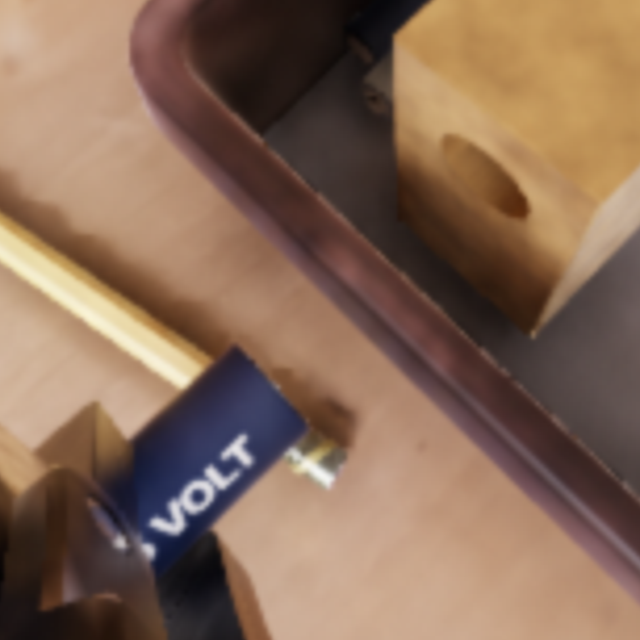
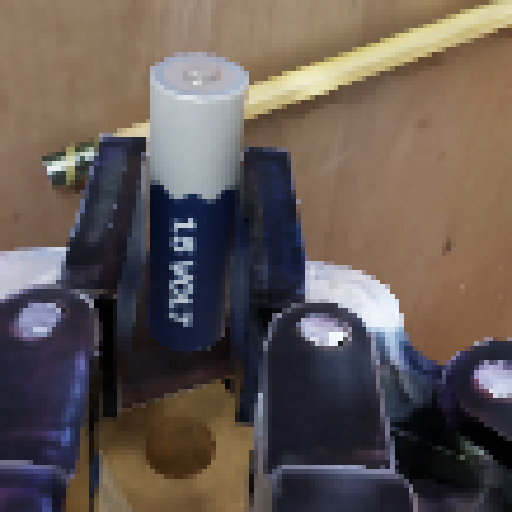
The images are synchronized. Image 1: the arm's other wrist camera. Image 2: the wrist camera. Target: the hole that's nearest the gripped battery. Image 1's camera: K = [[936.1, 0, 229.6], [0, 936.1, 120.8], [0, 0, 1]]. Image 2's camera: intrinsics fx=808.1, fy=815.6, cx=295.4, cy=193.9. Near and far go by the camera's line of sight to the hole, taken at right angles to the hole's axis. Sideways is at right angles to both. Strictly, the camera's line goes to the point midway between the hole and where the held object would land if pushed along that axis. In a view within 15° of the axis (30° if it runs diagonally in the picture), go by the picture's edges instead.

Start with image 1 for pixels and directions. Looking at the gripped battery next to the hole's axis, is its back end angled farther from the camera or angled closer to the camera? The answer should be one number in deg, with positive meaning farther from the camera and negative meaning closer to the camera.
+2.1

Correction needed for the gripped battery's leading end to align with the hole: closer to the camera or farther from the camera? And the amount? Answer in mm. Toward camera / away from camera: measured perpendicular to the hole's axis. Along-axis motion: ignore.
Farther, 1.6 mm

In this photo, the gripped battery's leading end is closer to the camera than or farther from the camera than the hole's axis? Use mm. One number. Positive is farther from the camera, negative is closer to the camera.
-1.6

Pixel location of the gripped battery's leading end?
[273, 383]

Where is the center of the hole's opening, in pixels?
[483, 176]

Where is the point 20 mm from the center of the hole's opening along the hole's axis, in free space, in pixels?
[376, 281]

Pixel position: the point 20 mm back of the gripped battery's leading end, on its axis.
[150, 500]

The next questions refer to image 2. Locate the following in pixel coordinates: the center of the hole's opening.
[180, 446]

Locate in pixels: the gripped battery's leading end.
[187, 323]

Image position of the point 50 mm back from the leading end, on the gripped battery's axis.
[200, 69]

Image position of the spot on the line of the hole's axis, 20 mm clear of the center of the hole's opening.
[183, 383]

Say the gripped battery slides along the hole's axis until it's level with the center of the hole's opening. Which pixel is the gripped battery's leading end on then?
[181, 453]

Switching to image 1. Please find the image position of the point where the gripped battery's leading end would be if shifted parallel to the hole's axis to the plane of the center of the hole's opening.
[487, 174]
